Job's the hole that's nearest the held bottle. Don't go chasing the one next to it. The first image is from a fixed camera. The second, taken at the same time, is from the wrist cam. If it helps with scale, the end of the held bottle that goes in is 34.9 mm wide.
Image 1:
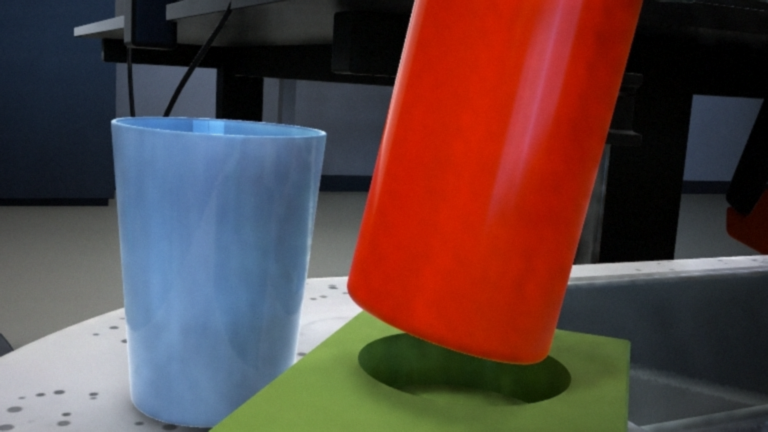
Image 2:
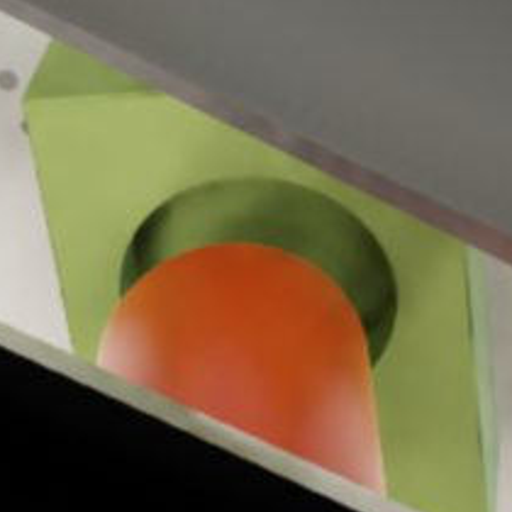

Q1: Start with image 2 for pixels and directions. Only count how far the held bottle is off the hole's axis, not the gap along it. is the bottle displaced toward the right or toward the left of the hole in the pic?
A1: toward the left

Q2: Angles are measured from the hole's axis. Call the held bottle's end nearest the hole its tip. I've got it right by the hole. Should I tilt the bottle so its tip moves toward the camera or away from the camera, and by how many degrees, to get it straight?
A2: Tip toward the camera, 11.7°

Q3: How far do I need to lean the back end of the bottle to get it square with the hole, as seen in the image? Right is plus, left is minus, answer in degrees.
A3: -8.6°

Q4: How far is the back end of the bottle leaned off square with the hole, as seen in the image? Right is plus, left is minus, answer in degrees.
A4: 8.6°

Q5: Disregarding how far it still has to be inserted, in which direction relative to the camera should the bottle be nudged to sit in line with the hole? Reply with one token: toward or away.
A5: toward
